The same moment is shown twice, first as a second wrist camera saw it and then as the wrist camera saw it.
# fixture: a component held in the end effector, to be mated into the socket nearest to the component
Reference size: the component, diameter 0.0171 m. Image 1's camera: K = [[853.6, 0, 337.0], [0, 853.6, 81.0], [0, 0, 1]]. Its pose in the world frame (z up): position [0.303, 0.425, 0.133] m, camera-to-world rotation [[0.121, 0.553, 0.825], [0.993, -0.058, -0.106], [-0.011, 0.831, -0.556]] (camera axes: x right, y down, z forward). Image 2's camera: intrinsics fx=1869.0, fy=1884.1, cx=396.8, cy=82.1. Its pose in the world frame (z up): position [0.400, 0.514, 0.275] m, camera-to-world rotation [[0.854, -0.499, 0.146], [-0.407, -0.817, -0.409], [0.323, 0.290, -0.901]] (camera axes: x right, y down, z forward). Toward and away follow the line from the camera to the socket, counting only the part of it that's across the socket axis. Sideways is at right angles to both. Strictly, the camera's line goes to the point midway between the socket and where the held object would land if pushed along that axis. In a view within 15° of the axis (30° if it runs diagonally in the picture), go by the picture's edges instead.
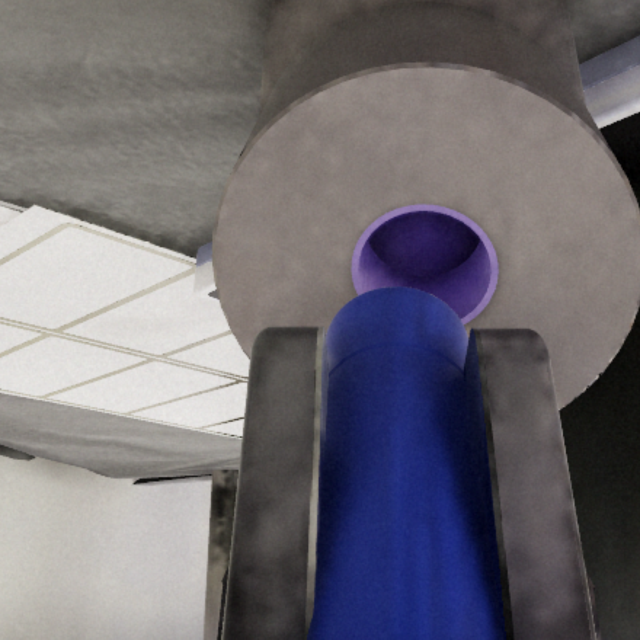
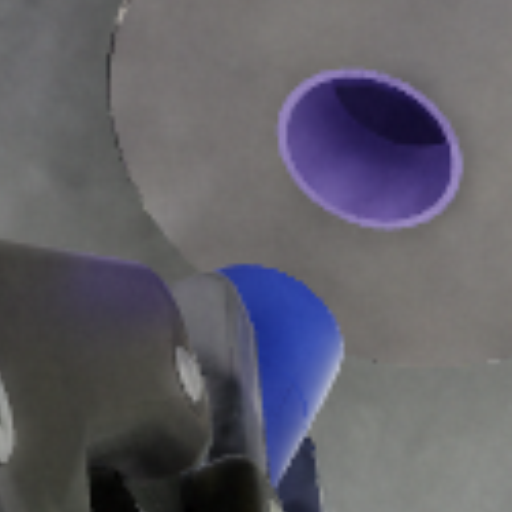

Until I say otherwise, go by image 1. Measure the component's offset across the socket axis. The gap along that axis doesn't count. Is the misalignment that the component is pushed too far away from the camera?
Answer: No
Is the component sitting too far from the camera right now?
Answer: No
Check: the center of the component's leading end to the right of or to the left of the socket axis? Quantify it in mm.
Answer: 3.6 mm left
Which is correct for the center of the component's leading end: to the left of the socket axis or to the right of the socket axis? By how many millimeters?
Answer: 3.6 mm left
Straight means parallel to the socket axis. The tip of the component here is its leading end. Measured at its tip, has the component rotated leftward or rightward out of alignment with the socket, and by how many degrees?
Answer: Leftward, 1.7°
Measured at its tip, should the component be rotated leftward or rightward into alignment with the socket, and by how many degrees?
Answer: Rightward, 1.7°
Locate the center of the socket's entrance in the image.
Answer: (424,270)
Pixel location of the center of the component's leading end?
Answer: (396,348)
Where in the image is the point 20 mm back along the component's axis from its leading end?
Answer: (399,473)
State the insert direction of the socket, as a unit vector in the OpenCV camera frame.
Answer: [0.08, -0.30, 0.95]
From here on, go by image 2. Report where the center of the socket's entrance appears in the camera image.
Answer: (368,150)
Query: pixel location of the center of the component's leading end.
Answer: (266,329)
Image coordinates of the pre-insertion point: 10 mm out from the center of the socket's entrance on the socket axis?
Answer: (341,203)
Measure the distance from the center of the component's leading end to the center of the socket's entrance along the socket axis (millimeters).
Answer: 26.3
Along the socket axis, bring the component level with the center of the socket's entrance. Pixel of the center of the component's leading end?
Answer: (343,182)
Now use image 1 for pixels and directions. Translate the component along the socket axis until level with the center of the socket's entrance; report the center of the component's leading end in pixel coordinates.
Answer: (400,242)
